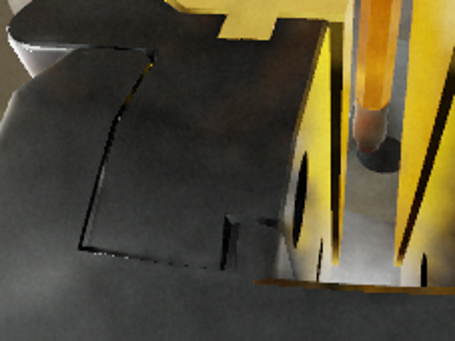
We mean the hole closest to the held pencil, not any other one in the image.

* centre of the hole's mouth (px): (382, 153)
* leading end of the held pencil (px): (368, 145)
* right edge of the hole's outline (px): (408, 158)
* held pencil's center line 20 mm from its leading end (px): (373, 84)
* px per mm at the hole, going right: 4.2
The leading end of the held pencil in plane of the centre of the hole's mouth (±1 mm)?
yes
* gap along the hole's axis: 0 mm
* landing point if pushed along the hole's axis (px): (367, 146)
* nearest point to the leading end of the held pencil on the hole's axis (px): (382, 153)
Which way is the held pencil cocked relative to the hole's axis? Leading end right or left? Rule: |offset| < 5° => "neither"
neither
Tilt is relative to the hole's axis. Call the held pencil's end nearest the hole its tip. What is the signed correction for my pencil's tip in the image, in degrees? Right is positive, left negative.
-3°
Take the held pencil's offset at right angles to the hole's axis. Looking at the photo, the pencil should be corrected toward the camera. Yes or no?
Yes
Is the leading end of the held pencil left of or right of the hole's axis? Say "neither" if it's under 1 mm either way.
left
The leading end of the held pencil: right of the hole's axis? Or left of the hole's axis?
left
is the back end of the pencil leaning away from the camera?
no
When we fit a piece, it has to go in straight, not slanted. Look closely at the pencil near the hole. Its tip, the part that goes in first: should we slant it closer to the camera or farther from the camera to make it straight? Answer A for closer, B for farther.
A
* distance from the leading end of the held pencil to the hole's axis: 4 mm
